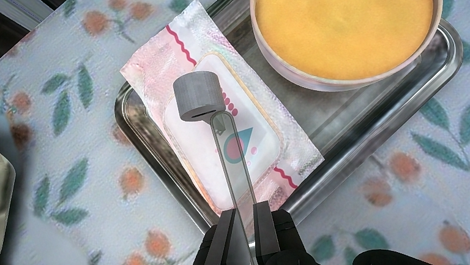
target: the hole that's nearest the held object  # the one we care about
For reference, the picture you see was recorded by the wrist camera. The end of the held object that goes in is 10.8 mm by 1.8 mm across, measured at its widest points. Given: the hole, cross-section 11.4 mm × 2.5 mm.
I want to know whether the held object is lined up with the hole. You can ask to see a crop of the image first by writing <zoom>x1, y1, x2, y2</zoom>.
<zoom>150, 80, 270, 200</zoom>
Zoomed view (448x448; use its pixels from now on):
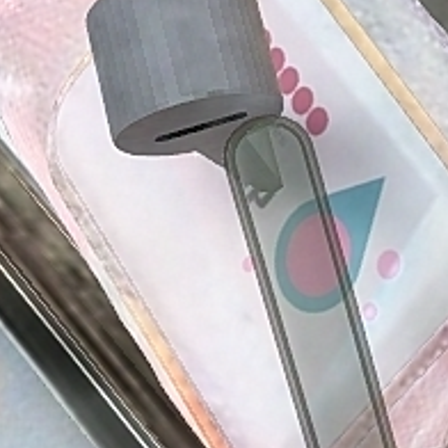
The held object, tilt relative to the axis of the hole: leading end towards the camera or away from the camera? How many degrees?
towards, 10.3 degrees
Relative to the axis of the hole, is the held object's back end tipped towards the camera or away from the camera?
away
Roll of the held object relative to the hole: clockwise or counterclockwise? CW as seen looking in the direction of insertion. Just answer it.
clockwise
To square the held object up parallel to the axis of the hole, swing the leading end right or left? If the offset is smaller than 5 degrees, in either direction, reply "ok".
ok
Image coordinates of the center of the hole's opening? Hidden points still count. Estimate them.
(201, 127)
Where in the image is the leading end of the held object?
(257, 116)
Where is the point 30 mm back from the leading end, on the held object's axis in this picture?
(326, 361)
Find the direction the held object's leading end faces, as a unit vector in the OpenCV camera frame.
[-0.27, -0.96, -0.01]
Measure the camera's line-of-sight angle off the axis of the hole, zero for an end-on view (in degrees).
73.0 degrees
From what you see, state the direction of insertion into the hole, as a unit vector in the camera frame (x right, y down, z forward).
[-0.26, -0.95, 0.17]
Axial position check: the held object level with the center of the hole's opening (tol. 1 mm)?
yes
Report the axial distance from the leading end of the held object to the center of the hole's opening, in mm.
1 mm
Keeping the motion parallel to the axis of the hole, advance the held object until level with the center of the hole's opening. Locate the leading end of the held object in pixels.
(256, 112)
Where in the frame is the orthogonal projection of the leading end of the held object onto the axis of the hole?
(202, 131)
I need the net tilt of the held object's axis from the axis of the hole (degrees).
10.4 degrees
